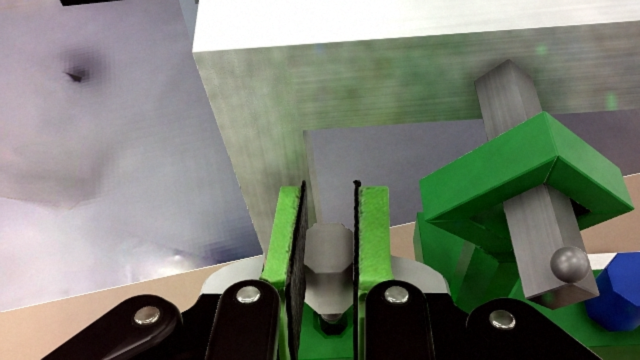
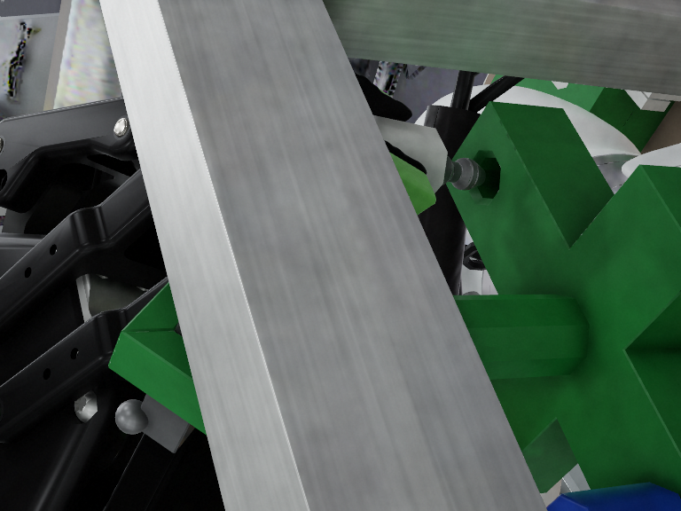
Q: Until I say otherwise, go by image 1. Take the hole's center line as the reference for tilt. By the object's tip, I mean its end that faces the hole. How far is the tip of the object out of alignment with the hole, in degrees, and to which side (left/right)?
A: 3 degrees, left

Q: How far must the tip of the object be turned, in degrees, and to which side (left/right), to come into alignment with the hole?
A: 3 degrees, right

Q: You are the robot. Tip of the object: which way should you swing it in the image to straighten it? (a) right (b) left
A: a

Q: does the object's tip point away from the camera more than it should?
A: no

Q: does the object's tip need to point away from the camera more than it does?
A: yes

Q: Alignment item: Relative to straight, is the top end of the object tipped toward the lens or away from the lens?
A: The top end is tipped 9° away from the lens.
